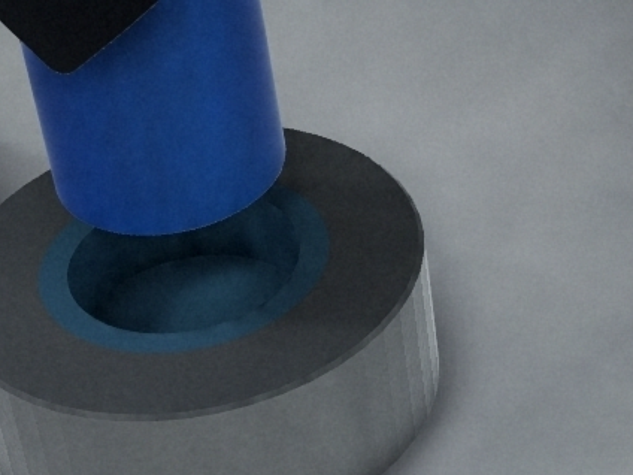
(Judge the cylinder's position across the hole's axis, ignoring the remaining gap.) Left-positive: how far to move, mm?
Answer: 1 mm
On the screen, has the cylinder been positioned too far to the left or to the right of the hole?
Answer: It has been positioned too far to the right.
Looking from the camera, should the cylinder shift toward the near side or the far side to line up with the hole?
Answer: Near side
